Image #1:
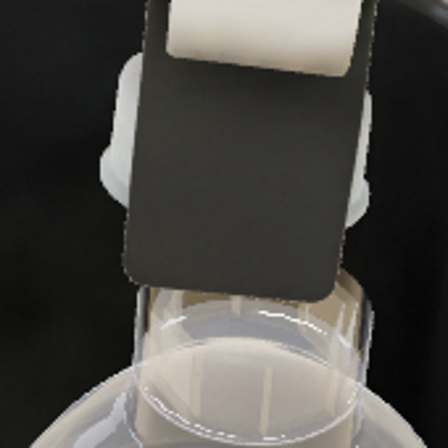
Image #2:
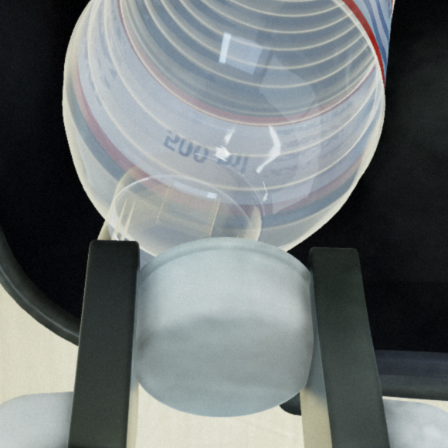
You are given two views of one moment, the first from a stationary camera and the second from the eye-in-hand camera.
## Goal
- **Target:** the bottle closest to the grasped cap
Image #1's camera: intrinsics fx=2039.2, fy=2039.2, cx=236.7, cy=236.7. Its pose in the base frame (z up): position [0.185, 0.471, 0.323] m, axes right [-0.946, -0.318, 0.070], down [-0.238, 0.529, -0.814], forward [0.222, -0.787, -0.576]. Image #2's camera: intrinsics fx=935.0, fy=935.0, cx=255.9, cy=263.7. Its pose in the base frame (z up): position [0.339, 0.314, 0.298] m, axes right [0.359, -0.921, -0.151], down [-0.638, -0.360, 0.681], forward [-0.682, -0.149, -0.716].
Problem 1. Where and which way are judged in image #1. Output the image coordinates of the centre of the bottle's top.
(255, 305)

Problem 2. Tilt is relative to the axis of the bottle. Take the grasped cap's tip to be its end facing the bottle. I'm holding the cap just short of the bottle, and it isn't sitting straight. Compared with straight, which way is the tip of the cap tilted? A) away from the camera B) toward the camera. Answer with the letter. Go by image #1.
B

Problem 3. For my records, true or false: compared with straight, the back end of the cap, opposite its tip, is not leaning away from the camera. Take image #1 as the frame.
False

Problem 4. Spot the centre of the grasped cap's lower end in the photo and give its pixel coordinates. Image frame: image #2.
(223, 303)

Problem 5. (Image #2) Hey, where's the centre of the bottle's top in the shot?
(170, 270)

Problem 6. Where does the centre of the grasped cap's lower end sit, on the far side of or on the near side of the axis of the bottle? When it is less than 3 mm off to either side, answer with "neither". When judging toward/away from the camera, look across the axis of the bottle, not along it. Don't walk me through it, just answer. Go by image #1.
Far side

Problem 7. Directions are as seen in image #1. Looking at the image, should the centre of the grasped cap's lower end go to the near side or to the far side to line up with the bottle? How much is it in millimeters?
10 mm to the near side

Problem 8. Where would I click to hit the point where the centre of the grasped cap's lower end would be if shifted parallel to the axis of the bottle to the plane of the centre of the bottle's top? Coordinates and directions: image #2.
(232, 266)

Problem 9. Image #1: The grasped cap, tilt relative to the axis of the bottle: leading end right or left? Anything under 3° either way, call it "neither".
neither

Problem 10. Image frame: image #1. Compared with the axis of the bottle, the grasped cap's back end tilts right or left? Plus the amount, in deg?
2° right

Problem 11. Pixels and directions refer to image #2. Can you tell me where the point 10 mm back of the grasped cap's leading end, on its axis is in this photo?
(224, 355)

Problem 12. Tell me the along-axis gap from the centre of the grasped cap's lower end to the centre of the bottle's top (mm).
8

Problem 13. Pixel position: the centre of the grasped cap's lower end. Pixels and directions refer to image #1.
(234, 186)

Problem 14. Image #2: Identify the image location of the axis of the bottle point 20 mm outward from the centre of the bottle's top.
(140, 363)

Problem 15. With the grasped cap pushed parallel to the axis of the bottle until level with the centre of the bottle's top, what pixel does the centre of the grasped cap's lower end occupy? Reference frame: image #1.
(228, 248)

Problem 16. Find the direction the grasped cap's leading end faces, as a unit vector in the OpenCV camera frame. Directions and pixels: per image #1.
[-0.12, 0.91, 0.40]

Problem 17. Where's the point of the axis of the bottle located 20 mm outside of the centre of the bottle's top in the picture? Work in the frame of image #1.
(270, 148)

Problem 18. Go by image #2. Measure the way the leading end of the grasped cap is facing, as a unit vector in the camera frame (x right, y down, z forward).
[-0.04, -0.73, 0.68]

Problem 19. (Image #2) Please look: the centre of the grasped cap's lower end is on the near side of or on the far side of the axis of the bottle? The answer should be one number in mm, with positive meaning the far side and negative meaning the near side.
-5

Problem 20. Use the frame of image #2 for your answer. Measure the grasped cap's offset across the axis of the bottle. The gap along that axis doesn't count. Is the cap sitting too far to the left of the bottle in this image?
No

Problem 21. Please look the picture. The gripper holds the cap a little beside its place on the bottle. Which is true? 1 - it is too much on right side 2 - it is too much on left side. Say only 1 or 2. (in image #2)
1
